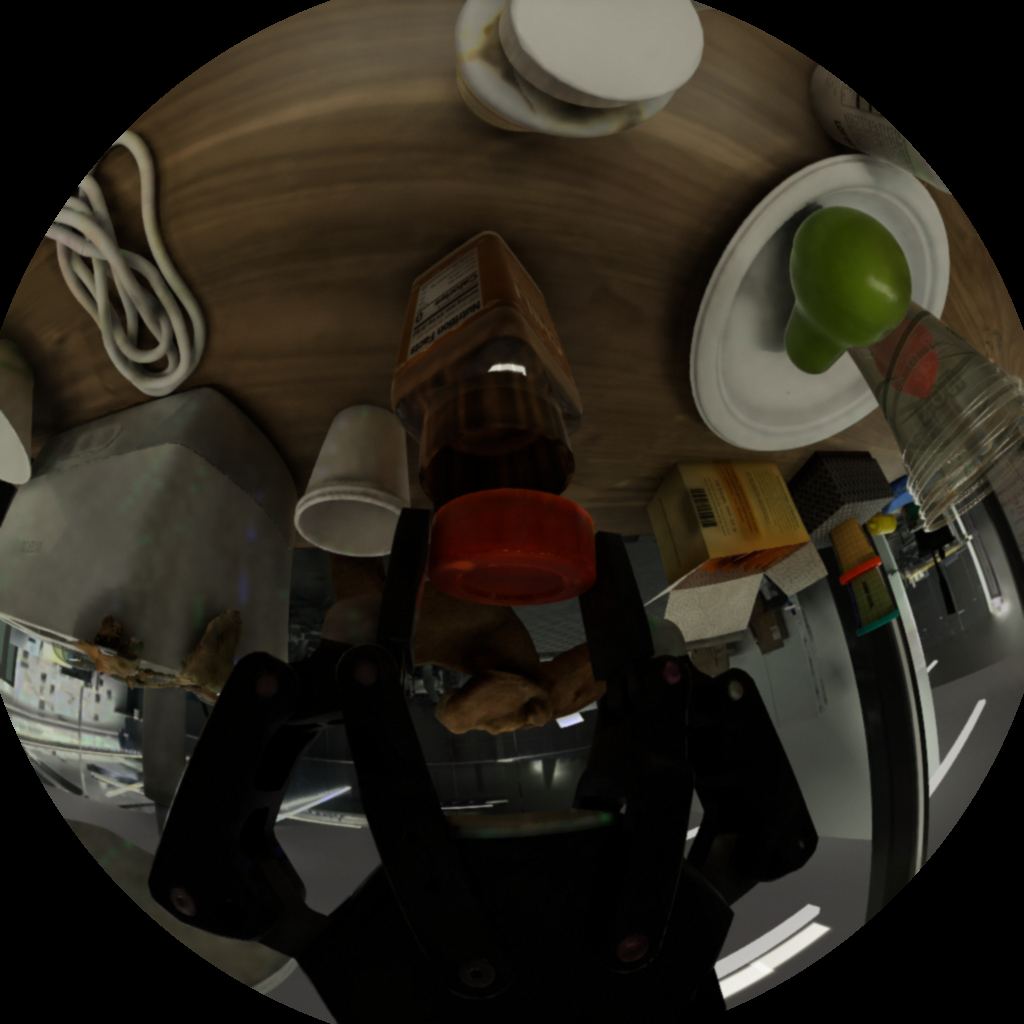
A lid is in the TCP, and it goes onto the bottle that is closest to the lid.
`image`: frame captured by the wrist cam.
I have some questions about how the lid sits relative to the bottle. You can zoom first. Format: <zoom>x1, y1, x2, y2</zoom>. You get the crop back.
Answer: <zoom>350, 340, 650, 640</zoom>
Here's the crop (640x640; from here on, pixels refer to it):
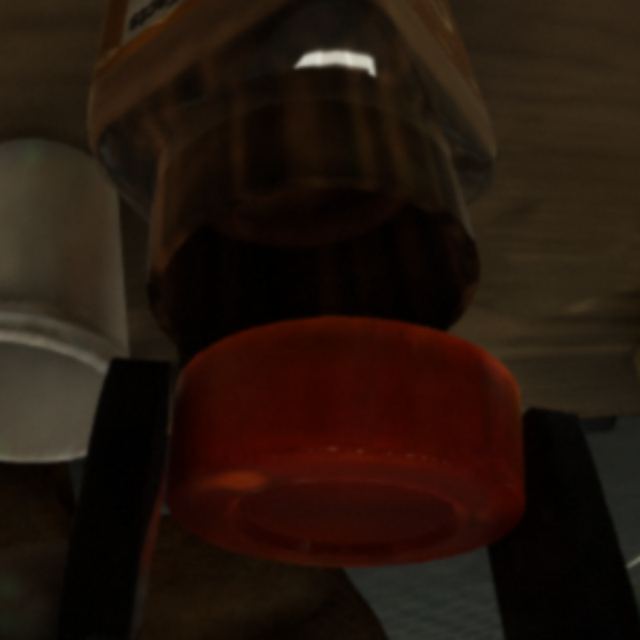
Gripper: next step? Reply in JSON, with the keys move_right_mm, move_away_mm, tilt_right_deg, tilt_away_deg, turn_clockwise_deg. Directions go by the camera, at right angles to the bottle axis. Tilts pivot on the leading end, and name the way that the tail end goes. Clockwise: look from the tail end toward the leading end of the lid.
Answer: {"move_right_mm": -2.2, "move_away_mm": -19.0, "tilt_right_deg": 7, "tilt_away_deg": -1, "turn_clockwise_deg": 0}
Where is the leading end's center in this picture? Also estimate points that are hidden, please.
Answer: (347, 409)
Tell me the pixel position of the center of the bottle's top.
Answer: (315, 295)
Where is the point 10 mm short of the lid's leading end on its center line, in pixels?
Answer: (346, 482)
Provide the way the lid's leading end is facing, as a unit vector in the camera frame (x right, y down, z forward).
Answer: [0.02, -0.87, 0.49]
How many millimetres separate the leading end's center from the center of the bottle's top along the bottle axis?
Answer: 4.7 mm
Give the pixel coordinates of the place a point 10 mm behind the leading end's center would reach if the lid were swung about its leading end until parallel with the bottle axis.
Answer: (356, 481)
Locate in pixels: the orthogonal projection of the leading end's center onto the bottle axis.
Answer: (319, 330)
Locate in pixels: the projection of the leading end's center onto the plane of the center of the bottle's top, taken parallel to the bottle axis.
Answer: (343, 378)
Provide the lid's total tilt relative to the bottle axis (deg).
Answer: 7.4
